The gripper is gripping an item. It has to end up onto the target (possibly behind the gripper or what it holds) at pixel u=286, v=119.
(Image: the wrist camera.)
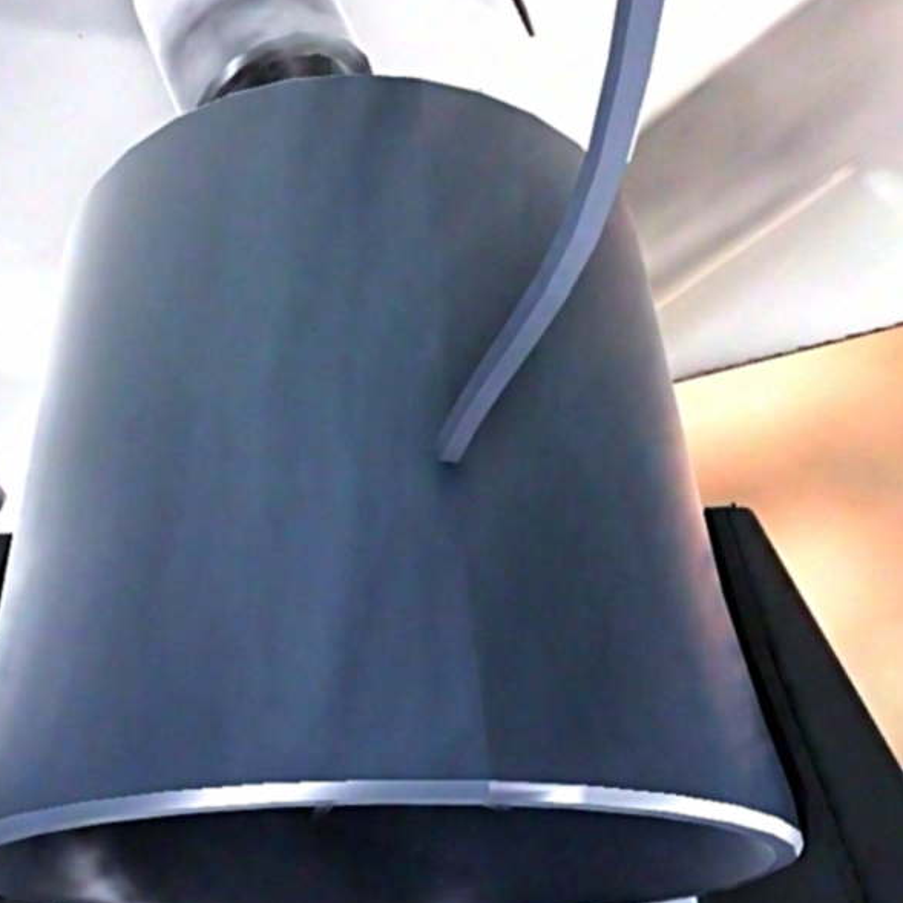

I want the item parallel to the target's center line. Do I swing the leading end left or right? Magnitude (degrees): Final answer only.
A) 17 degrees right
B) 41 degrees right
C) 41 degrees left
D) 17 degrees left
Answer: D

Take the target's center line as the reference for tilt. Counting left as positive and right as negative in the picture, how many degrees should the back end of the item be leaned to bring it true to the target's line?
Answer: -17°

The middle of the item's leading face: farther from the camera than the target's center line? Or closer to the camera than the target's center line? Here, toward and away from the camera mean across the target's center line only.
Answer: Farther

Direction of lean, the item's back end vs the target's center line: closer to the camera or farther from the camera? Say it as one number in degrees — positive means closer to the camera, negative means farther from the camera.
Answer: +13

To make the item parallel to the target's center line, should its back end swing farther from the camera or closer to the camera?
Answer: Farther
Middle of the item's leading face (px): (350, 316)
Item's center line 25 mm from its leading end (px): (356, 558)
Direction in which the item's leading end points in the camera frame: [-0.01, -0.89, 0.46]
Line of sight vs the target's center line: 50 degrees
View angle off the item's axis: 50 degrees
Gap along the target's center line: 17.1 mm
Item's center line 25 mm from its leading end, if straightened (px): (456, 555)
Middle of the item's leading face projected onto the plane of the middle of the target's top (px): (287, 174)
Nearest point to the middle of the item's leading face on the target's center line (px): (354, 269)
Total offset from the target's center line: 7.4 mm
